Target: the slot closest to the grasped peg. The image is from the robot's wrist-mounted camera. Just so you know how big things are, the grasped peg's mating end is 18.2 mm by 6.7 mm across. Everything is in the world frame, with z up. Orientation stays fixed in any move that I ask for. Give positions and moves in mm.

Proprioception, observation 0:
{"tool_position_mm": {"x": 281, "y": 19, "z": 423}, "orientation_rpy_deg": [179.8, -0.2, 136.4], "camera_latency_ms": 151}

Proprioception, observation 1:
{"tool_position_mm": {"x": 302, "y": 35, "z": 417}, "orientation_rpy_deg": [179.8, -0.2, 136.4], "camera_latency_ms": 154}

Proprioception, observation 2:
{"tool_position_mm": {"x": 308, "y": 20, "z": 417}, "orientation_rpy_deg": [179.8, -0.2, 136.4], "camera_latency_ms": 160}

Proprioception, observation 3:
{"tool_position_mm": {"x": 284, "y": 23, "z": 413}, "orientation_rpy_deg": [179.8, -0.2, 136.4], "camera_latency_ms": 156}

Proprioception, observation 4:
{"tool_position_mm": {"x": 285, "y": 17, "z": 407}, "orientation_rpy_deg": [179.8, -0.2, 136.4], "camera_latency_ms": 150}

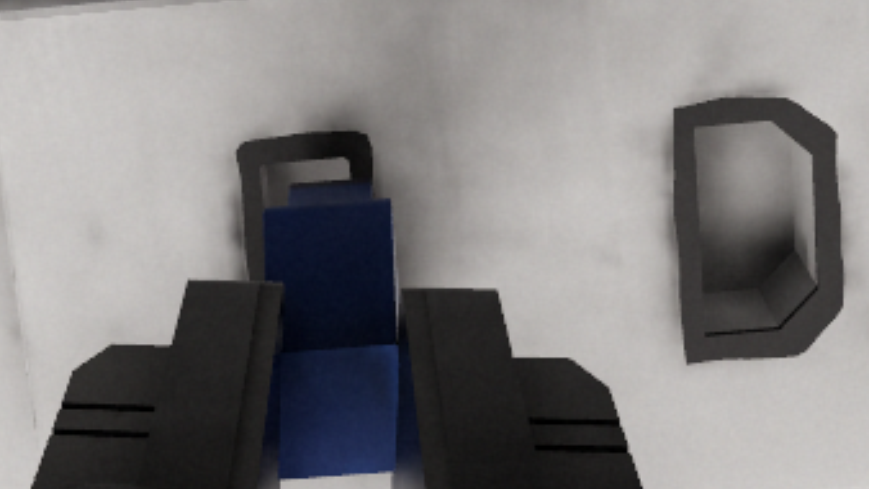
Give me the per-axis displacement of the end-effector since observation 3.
{"x": 1, "y": -6, "z": -6}
